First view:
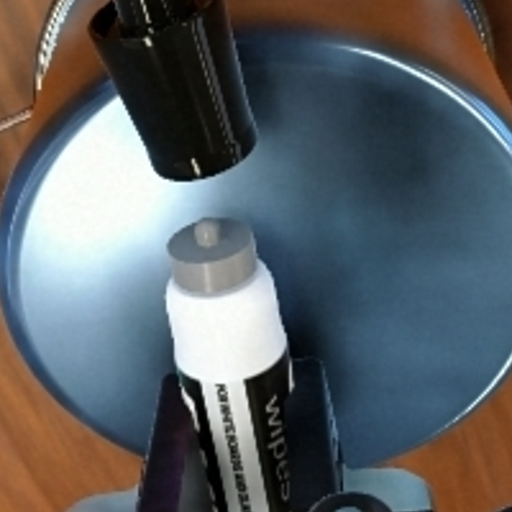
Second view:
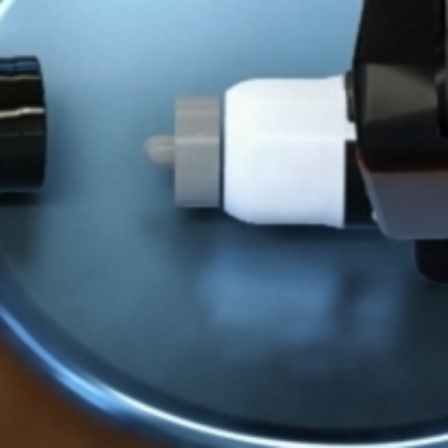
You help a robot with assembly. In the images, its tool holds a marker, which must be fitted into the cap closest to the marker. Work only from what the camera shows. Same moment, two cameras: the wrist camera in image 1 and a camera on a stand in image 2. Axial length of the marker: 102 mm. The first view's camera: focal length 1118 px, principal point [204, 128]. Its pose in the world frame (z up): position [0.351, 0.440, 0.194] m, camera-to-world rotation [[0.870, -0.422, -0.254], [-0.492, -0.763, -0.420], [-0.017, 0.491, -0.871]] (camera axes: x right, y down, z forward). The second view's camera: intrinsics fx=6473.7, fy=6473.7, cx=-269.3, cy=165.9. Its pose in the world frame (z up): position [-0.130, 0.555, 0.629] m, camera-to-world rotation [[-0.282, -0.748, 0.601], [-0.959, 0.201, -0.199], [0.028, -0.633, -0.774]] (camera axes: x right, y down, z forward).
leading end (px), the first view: [205, 218]
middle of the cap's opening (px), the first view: [205, 150]
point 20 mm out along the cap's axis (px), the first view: [244, 261]
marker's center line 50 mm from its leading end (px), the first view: [257, 482]
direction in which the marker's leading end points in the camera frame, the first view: [-0.17, -0.90, -0.40]
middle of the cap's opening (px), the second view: [38, 123]
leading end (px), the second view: [143, 150]
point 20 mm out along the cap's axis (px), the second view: [211, 117]
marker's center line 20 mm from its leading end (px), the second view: [318, 151]
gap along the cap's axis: 11.7 mm
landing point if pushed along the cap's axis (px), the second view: [41, 154]
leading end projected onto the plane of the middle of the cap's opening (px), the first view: [180, 152]
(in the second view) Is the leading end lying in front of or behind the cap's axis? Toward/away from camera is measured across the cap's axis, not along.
in front
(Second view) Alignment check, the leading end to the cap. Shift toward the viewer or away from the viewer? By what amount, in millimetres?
away, 1.3 mm
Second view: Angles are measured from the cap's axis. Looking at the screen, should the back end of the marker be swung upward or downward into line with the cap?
upward
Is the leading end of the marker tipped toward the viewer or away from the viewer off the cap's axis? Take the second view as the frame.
away
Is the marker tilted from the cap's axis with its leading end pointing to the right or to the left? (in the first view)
right
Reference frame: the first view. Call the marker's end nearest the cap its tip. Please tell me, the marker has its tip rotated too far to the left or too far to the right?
Too far to the right.
